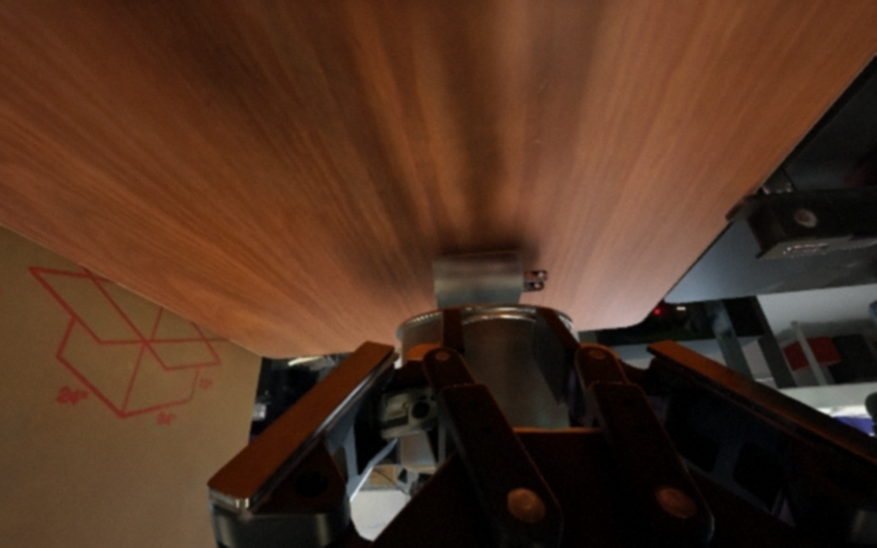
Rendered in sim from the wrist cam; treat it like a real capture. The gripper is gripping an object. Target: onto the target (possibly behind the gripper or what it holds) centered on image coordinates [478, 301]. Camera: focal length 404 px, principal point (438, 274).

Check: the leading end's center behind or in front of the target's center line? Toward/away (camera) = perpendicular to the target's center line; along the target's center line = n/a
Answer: Behind

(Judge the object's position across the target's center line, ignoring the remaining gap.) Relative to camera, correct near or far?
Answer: Near

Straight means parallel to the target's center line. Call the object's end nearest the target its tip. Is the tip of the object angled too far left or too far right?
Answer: Too far right

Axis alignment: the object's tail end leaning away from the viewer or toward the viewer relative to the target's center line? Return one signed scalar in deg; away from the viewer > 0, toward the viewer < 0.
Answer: 4.4

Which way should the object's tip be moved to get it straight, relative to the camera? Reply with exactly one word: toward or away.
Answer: away
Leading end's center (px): (482, 330)
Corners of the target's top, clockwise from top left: (433, 293), (524, 286), (518, 308), (437, 314)
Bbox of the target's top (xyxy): [433, 286, 524, 314]
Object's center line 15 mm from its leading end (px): (484, 357)
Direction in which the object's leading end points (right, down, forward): [-0.03, -0.92, 0.39]
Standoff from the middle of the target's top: 15.3 mm
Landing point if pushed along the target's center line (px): (479, 305)
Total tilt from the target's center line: 4.8°
